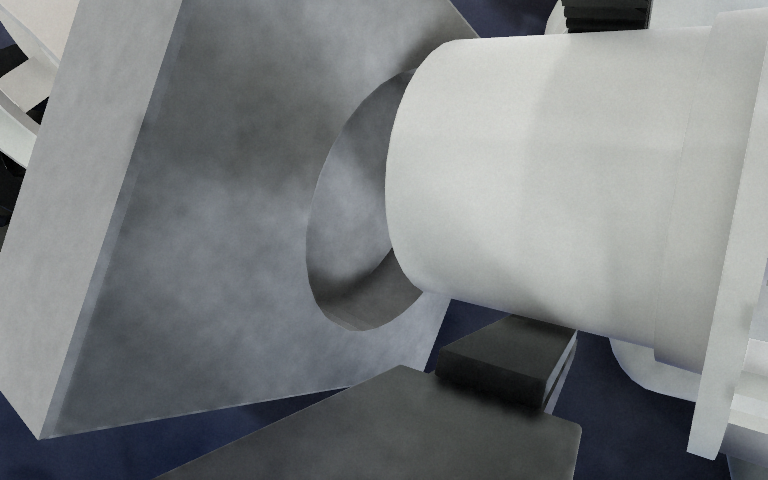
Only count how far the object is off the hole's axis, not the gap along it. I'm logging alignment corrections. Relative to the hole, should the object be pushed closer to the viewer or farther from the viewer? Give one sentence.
It should be pushed closer to the viewer.
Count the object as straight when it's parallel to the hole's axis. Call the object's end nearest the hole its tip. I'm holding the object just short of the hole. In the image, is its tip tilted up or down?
Down
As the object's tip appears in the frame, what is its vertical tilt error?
Tip tilted down
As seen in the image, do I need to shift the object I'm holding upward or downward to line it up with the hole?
downward
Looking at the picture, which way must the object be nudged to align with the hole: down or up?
Down
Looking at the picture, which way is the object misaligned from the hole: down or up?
Up
